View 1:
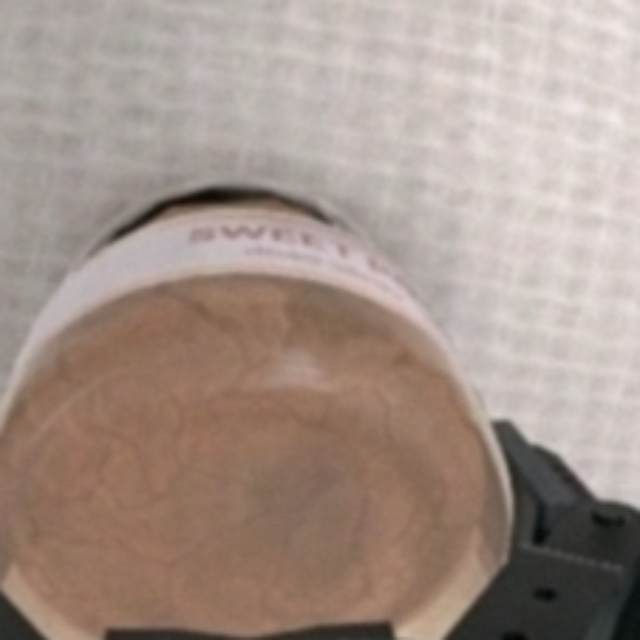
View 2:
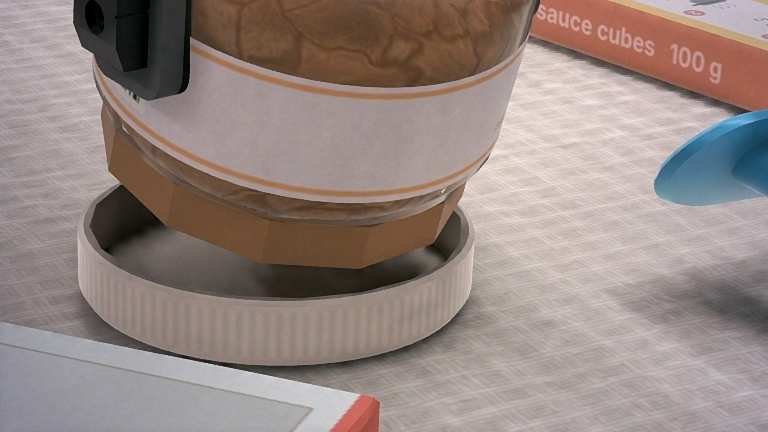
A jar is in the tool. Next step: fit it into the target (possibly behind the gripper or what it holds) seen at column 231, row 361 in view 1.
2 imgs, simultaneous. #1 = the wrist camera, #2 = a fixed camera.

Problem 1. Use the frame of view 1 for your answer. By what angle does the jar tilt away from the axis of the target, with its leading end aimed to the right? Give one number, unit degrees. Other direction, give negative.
0
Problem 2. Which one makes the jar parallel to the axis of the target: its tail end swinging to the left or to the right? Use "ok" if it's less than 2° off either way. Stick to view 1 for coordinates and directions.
ok
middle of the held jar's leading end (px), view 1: (237, 374)
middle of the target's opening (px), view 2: (277, 222)
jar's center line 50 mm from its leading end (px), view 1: (240, 531)
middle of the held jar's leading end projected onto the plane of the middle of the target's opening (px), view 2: (280, 220)
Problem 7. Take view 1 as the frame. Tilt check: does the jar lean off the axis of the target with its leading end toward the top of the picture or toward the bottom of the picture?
up
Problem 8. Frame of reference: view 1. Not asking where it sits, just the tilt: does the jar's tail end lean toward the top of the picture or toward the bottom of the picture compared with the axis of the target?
down
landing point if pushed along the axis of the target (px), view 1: (236, 359)
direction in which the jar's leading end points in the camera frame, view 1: [0.00, -0.46, 0.89]
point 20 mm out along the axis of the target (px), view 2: (279, 131)
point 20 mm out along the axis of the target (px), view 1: (232, 382)
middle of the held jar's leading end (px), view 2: (282, 155)
